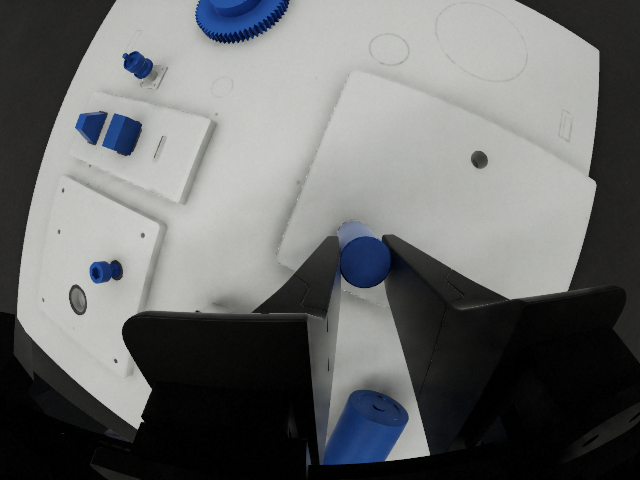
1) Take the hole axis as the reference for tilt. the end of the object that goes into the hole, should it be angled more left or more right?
right

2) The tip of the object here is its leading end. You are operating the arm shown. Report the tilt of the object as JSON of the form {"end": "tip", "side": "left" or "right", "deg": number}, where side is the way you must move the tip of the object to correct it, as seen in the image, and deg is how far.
{"end": "tip", "side": "right", "deg": 6}

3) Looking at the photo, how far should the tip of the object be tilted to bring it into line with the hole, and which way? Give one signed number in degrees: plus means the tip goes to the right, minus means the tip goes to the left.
6°

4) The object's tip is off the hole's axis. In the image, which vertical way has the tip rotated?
Up

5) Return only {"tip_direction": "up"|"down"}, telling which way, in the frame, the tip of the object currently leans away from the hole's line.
{"tip_direction": "up"}

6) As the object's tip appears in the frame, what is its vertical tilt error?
Tip tilted up
